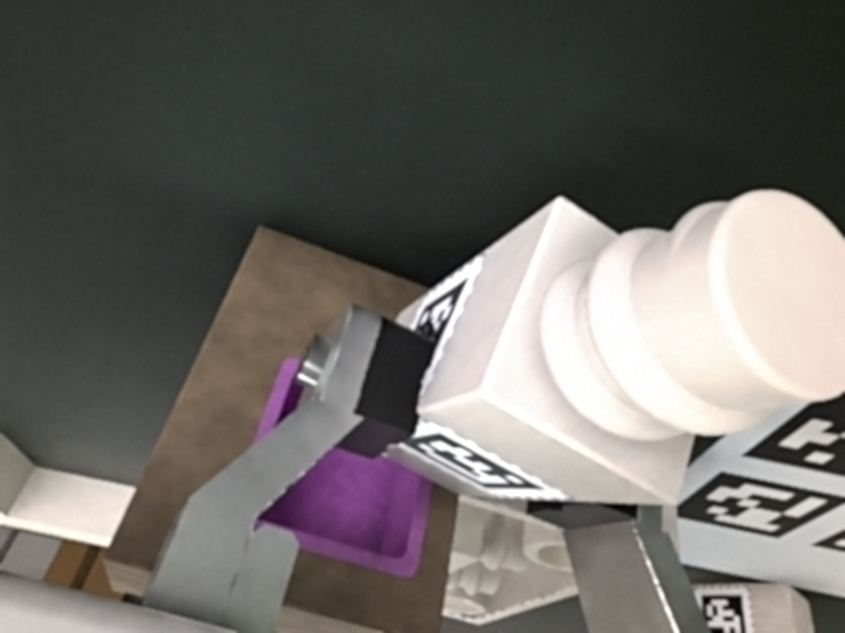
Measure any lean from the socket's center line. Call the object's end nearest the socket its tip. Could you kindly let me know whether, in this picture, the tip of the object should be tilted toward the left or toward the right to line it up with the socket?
The tip should be tilted toward the right.
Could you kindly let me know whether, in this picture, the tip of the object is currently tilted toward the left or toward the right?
The tip is tilted toward the left.
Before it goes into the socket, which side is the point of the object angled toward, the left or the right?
It's angled toward the left.
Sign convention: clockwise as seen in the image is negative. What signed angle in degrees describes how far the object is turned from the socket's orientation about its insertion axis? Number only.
-8
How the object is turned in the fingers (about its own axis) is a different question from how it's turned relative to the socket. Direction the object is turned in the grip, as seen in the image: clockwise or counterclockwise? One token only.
clockwise
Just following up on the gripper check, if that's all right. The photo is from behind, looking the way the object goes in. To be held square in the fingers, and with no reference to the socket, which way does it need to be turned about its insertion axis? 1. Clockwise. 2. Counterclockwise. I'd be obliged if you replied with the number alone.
2
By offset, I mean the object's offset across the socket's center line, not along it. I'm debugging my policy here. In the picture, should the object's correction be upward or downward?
Downward
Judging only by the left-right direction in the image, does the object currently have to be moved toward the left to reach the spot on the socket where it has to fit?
Yes
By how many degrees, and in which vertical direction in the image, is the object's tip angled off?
17° up
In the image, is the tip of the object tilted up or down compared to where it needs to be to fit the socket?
up
